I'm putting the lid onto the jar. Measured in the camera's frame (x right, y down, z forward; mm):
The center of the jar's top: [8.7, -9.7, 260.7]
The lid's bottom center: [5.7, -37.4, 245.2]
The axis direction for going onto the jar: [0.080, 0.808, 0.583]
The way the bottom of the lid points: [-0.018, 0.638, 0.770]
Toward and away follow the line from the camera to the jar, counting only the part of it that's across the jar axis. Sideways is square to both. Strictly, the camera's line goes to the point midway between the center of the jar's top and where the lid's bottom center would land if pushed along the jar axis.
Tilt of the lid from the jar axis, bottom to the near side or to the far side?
Far side
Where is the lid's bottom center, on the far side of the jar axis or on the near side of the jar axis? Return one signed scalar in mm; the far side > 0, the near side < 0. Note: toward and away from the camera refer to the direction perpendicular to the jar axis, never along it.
3.7
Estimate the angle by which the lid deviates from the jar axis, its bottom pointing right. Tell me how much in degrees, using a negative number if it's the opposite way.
-5
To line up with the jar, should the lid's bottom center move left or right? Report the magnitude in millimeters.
0.4 mm right
